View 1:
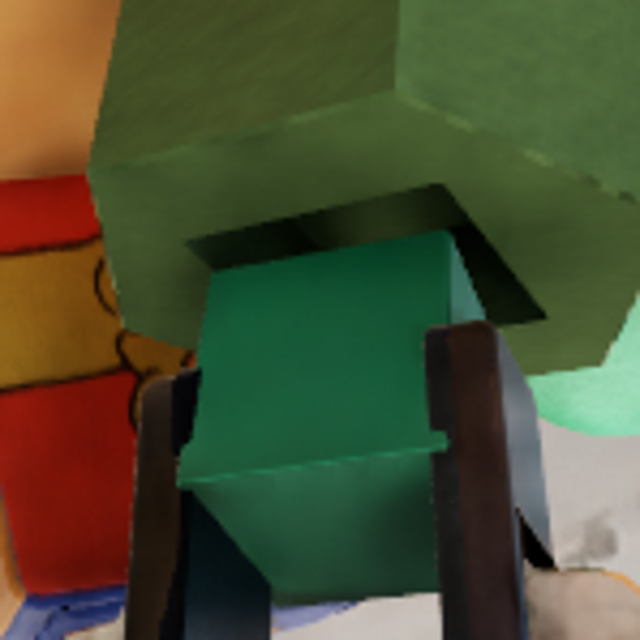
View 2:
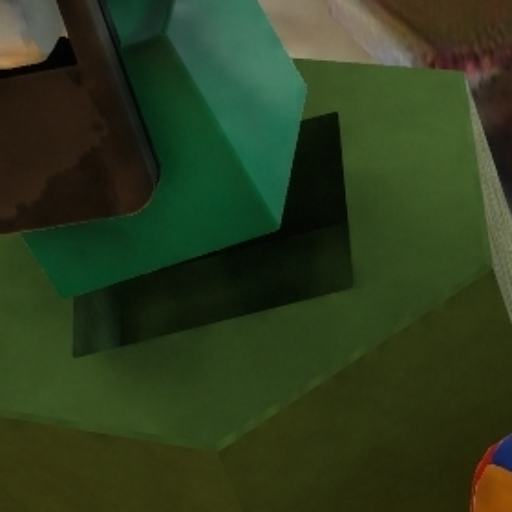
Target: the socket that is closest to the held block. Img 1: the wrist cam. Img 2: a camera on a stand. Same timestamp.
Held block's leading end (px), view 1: (365, 324)
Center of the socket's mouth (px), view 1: (371, 281)
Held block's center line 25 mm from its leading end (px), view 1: (355, 503)
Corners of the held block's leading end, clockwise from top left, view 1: (209, 270), (448, 225), (510, 374), (296, 407)
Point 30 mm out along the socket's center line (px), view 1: (357, 511)
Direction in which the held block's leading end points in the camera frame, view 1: [0.07, -0.73, 0.68]
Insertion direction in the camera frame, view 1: [0.07, -0.84, 0.53]
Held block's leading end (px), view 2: (187, 193)
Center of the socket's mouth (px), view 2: (208, 231)
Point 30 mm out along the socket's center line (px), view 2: (130, 39)
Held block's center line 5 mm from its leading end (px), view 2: (168, 162)
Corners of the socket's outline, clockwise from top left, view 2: (76, 180), (338, 110), (354, 287), (71, 359)
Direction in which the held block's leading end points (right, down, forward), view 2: [0.46, 0.74, 0.48]
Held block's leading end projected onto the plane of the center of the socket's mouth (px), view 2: (203, 233)
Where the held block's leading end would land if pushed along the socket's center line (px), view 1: (368, 279)

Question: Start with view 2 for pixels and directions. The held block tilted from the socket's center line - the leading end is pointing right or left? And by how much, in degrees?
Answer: Right, 7.9°

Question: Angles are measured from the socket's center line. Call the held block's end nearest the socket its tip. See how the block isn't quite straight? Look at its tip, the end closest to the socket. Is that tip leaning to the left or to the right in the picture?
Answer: Right

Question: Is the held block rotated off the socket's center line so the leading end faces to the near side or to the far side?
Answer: Near side

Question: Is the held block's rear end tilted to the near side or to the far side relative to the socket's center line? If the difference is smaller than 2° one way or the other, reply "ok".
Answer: Far side

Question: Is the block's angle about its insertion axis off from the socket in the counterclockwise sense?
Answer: No.

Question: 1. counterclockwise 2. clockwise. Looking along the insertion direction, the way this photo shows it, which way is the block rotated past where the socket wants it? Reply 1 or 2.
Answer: 2

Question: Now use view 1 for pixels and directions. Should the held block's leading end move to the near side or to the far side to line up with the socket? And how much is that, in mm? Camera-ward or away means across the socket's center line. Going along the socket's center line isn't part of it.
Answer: Far side, 1 mm
